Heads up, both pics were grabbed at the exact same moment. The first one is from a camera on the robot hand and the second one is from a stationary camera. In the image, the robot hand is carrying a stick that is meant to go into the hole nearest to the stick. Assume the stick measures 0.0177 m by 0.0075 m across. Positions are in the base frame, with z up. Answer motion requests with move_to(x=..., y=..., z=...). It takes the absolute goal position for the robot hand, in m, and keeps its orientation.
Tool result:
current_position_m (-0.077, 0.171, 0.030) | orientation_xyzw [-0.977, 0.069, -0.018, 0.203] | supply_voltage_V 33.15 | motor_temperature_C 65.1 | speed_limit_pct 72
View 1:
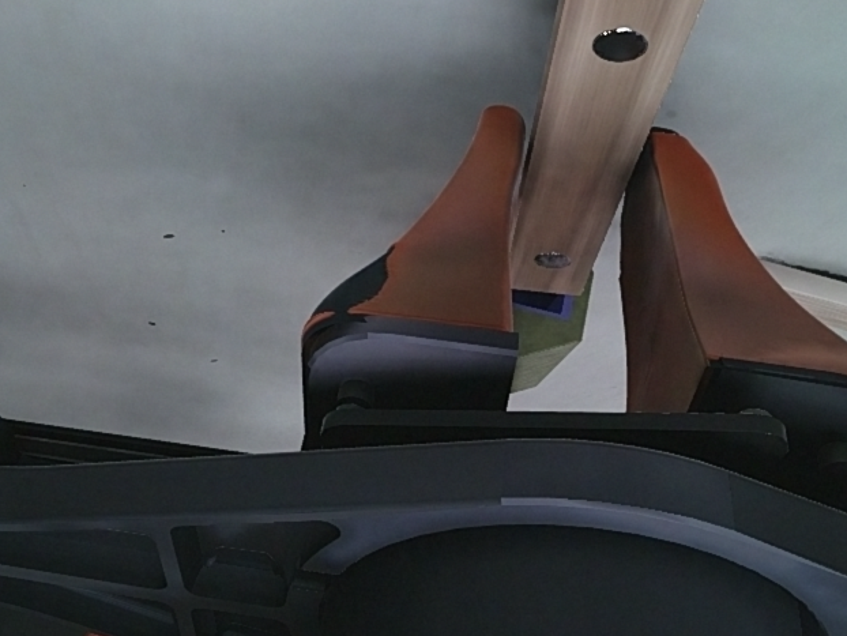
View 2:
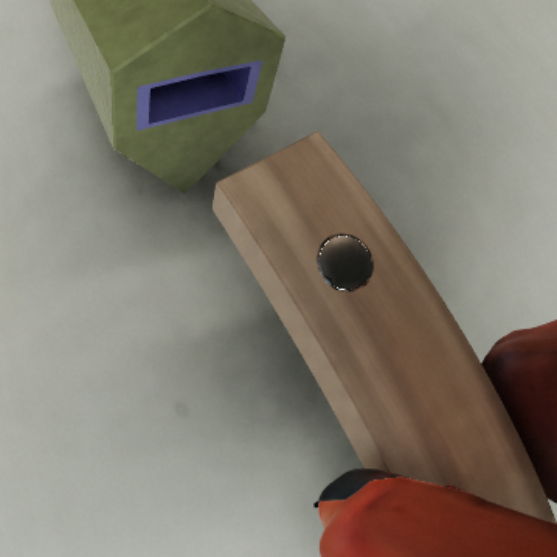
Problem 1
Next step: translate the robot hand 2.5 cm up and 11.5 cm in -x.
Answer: move_to(x=-0.192, y=0.171, z=0.055)

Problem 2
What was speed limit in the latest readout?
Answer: 72%
